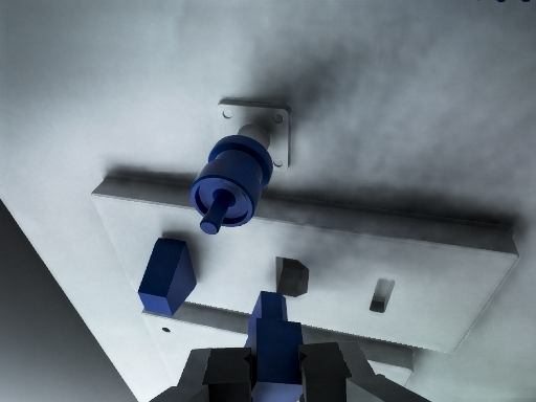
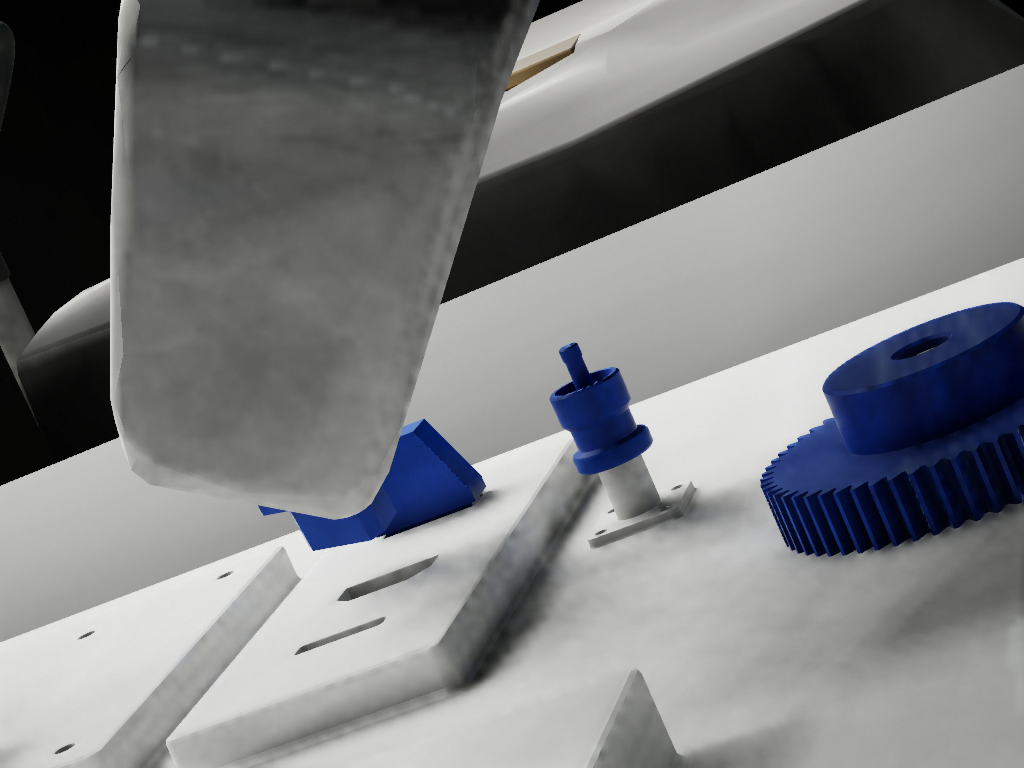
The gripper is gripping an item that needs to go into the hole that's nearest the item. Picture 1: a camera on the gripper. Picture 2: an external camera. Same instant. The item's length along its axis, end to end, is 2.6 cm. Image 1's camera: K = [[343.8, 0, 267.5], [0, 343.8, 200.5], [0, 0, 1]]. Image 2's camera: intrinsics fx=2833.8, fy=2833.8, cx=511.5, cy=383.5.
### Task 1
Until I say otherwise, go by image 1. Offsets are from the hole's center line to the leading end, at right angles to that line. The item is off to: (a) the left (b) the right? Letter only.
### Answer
a

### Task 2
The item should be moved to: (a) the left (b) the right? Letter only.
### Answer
b

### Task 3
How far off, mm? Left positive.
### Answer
5 mm

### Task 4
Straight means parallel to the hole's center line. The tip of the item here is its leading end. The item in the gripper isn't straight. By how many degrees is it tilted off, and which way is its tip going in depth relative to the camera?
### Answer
4°, tip away from the camera

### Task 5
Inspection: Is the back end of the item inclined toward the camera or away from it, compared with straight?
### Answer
The back end is inclined 4° toward the camera.

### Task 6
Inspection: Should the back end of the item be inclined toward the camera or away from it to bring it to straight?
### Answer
The back end should be inclined 4° away from the camera.

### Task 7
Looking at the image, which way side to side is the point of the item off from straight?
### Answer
Left

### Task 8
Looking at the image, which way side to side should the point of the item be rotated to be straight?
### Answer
Right

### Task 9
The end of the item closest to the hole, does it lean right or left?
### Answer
It leans left.

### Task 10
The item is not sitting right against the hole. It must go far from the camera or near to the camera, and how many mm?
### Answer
Near to the camera, by 5 mm.
